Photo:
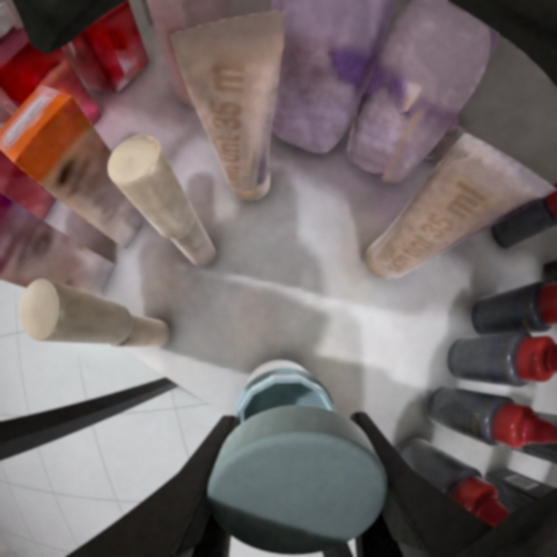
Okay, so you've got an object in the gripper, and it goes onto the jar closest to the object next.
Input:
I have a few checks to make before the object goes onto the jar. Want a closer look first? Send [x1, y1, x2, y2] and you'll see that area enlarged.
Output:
[160, 260, 430, 530]
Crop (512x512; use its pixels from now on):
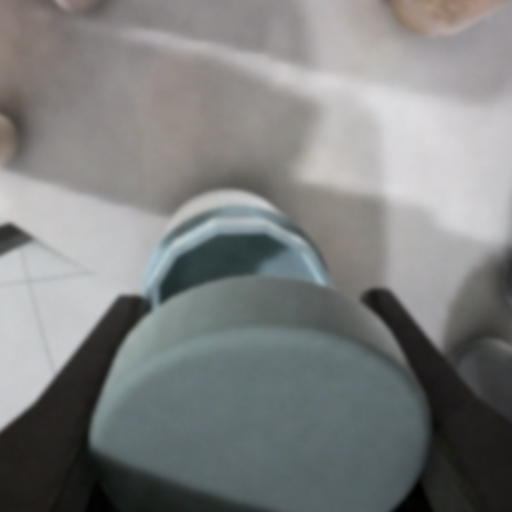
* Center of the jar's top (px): (241, 317)
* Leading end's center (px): (258, 397)
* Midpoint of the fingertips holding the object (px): (253, 313)
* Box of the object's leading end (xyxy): [112, 271, 401, 491]
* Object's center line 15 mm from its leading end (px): (262, 465)
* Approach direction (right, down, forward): [-0.04, 0.22, 0.98]
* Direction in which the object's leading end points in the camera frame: [0.02, 0.02, 1.00]
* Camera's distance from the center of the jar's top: 10.4 cm
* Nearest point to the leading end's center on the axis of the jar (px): (252, 364)
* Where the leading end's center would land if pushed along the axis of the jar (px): (246, 344)
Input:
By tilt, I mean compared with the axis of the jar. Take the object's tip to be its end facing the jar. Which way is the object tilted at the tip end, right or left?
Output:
Right
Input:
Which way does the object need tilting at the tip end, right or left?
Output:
Left
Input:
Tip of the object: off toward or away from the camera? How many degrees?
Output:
Toward, 11°
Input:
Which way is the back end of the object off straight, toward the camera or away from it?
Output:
Away from the camera, by 11°.
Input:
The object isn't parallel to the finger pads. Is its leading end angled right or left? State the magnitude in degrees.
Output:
Left, 1°
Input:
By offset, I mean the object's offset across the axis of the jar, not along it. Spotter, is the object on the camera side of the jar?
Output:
No
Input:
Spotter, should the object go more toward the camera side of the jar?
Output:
Yes
